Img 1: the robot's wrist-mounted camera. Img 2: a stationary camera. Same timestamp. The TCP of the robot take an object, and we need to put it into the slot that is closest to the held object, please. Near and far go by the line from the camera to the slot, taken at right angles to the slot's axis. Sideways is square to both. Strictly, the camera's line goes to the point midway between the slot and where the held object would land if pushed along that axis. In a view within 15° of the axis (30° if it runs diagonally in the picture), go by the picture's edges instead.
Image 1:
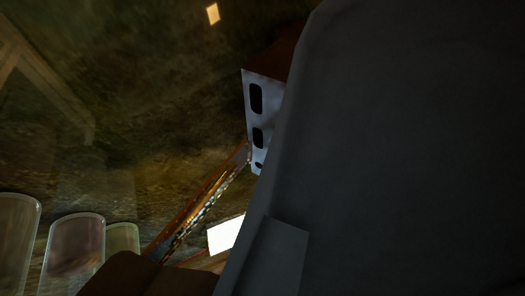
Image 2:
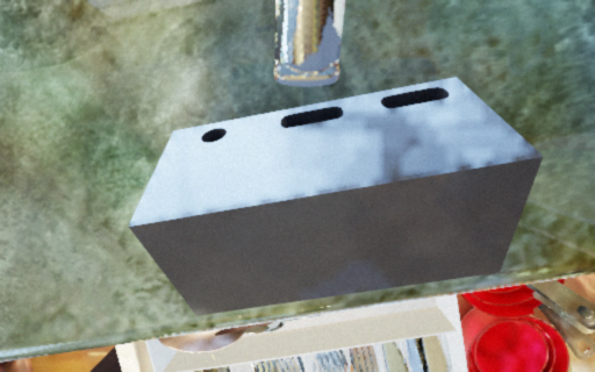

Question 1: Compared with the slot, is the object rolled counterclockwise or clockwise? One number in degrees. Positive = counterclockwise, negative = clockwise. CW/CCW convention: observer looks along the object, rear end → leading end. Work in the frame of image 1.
2.1

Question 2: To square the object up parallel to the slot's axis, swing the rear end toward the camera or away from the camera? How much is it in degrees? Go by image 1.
away, 13.6°

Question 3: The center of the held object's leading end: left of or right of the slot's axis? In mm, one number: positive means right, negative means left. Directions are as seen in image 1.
0
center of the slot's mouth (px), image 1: (257, 138)
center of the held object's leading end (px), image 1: (248, 149)
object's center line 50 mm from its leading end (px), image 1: (205, 200)
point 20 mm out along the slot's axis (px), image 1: (242, 156)
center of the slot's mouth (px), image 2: (311, 116)
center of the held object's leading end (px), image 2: (306, 83)
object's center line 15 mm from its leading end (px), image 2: (309, 36)
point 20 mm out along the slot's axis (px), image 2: (301, 60)
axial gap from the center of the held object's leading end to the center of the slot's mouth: 12 mm
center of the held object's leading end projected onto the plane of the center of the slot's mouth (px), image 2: (312, 117)
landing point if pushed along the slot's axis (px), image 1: (258, 138)
